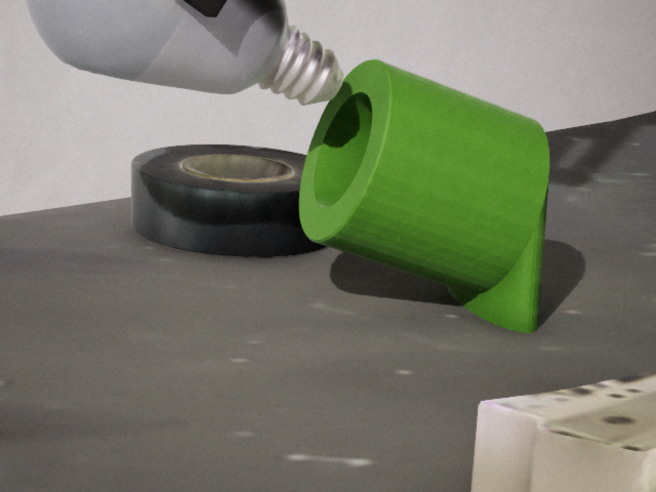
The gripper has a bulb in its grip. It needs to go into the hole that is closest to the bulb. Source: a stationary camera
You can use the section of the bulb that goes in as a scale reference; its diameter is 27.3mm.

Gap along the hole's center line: 6.1 mm
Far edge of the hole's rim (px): (322, 141)
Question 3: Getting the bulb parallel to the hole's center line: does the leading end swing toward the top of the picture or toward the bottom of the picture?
Up
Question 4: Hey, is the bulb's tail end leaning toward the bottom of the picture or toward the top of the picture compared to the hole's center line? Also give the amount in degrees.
8° up
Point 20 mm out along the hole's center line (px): (273, 125)
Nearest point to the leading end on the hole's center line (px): (321, 142)
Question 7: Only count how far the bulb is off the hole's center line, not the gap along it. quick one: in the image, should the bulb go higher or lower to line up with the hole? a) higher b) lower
b
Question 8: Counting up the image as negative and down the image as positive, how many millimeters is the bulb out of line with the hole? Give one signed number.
-14.4 mm
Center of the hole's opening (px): (342, 149)
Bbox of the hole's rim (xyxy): [313, 92, 372, 207]
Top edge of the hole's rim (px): (363, 91)
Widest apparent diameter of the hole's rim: 122 px
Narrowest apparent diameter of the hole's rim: 44 px
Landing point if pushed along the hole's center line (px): (359, 96)
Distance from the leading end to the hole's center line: 14.5 mm
